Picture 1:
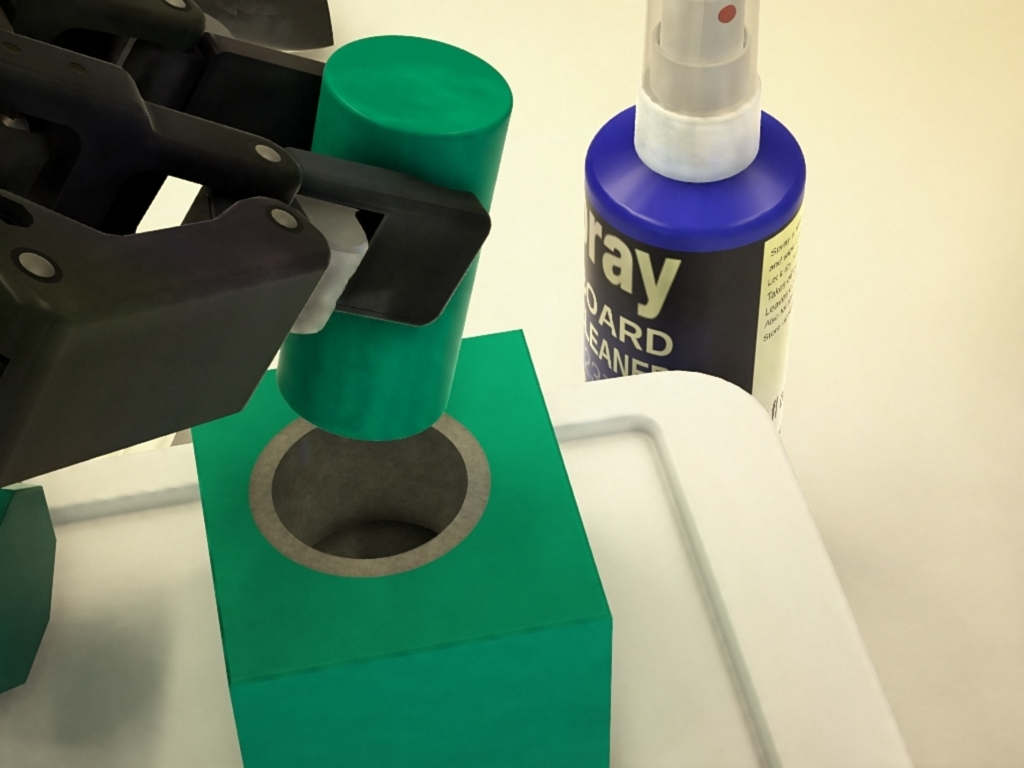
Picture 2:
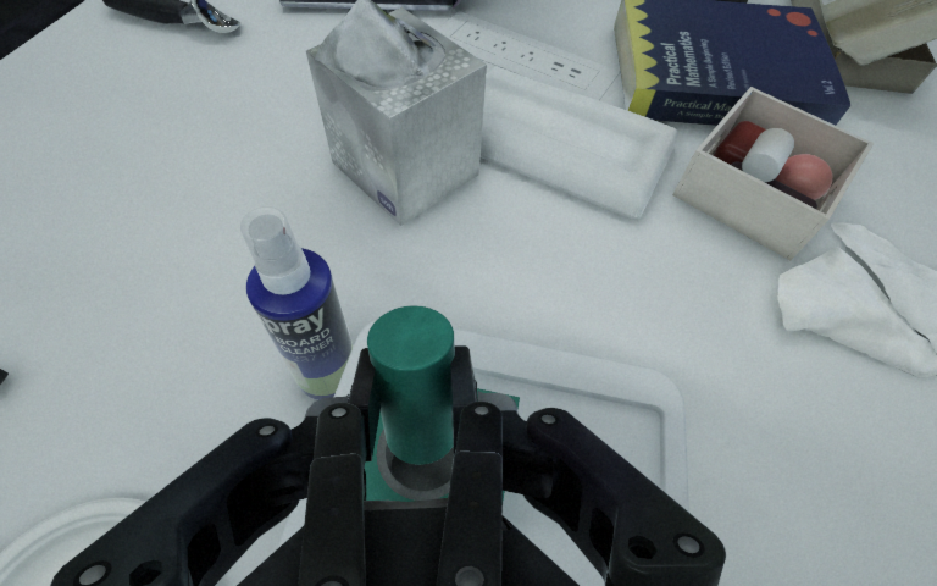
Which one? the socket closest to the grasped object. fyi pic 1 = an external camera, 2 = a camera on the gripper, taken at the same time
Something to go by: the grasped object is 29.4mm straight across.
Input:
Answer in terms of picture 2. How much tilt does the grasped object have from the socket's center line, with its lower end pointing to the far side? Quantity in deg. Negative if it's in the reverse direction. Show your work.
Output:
If it were straight, the grasped object would be seen about 18° from end-on
It's seen about 32° from end-on
Its top leans 32 - 18 = 14° to the far side, so its lower end points to the near side
Answer: -14

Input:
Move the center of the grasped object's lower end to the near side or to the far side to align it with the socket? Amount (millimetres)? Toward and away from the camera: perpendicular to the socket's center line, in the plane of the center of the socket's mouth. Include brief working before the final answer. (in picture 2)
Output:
Picture 2: lower end at (421, 432), socket at (424, 450)
Picture 1: lower end at (362, 387), socket at (369, 483)
Let g be the gap along the axis, d the offset away from picture 2's camera, and s the offset to the right in picture 2
s ≈ -0.3 mm
In picture 2 it looks 7.2 mm out along the axis: 0.28 g + 0.96 d = 7.2
In picture 1 it looks 16.4 mm out along the axis: 0.67 g + 0.31 d - 0.67 s = 16.4
Solving: g = 23.9 mm, d = 0.5 mm
Answer: near side, 0.5 mm

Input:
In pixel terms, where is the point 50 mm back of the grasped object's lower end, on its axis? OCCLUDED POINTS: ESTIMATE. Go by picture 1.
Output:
(409, 136)

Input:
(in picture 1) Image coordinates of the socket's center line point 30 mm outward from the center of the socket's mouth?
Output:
(357, 363)

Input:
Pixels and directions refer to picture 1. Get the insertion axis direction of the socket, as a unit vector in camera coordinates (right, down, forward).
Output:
[0.02, 0.70, 0.71]

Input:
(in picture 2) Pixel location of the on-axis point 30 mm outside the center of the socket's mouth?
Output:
(422, 429)

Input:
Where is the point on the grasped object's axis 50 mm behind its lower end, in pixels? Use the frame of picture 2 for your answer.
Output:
(413, 354)

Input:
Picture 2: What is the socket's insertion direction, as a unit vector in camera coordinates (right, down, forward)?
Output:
[-0.04, 0.54, 0.84]

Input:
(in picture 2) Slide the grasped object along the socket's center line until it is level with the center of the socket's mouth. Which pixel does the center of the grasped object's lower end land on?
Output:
(423, 449)

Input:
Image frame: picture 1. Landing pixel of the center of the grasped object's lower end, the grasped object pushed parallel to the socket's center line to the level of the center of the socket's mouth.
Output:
(371, 481)

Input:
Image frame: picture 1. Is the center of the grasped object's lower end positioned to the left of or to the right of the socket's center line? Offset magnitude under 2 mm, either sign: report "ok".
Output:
ok

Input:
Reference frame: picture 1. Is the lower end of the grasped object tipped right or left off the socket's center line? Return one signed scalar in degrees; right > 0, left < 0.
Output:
-13
